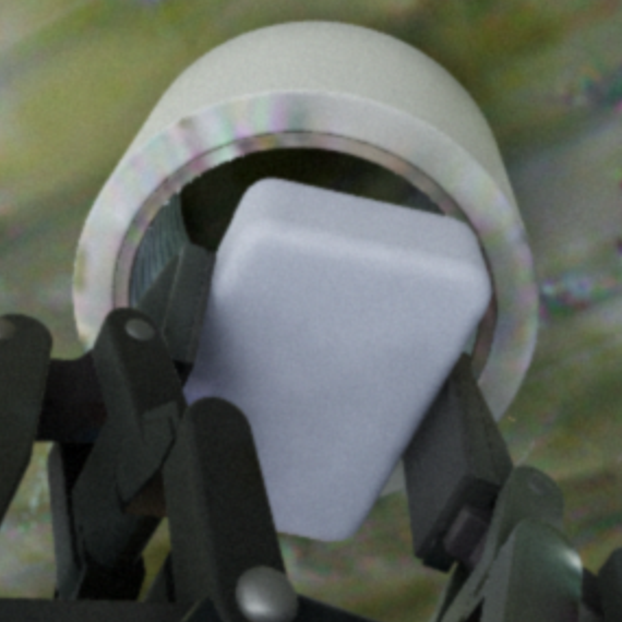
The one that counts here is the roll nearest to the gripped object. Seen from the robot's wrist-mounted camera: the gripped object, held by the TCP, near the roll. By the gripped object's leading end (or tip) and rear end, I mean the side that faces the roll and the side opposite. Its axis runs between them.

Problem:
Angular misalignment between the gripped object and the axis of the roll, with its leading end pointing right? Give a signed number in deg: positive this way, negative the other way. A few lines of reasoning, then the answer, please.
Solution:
Leading end at (305, 327)
20 mm back along its center line: (303, 387)
If it were straight, that would be at (297, 386)
The difference has a component of 5.9 px right
At about 5.35 px/mm, that's 5.9 / 5.35 = 1.1 mm
Its rear end leans asin(1.1 / 20) = 3° that way, so its leading end points left
Answer: -3
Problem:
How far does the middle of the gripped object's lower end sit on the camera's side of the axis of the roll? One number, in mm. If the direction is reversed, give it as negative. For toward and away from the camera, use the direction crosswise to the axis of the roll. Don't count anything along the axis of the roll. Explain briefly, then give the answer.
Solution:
Leading end at (305, 327), roll at (303, 312)
Gap along the axis ≈ 4.8 mm
Pushed straight on, it lands at (306, 314)
Its miss has a component of 1.6 px away from the camera
Scale that way ≈ 4.18 px/mm
Offset = 1.6 / 4.18 = 0.4 mm
Answer: -0.4
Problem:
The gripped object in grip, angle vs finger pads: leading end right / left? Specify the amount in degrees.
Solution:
0 deg
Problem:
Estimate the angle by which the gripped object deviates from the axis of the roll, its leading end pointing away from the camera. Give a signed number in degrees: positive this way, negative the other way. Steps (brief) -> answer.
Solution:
If it were straight, the gripped object would be seen about 32° from end-on
It's seen about 33° from end-on
Its rear end leans 33 - 32 = 1° away from the camera, so its leading end points toward the camera
Answer: -1
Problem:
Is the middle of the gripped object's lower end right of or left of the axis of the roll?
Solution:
right
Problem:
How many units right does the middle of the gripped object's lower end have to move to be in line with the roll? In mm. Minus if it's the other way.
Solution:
-0.8
